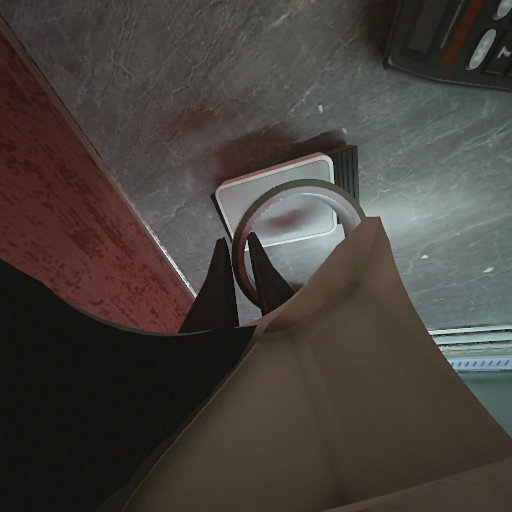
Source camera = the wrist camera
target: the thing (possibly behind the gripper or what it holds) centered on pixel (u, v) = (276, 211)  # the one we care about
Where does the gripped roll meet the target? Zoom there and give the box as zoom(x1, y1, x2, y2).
zoom(130, 10, 440, 320)
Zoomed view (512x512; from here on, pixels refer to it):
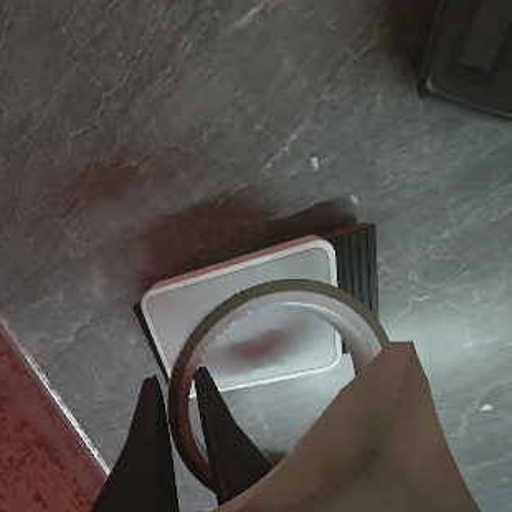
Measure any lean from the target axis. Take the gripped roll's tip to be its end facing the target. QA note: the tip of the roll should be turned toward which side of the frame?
Right
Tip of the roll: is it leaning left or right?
Left.
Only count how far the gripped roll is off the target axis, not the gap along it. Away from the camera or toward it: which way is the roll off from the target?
away
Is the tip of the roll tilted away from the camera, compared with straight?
Yes
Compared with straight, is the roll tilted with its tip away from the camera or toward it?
It's tilted with its tip away from the camera.
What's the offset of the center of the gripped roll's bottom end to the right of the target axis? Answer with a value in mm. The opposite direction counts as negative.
14
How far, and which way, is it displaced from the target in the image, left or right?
14 mm right
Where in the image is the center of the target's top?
[241, 332]
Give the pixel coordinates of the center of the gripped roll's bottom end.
[273, 396]
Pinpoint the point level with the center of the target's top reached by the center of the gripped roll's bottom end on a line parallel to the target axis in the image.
[268, 352]
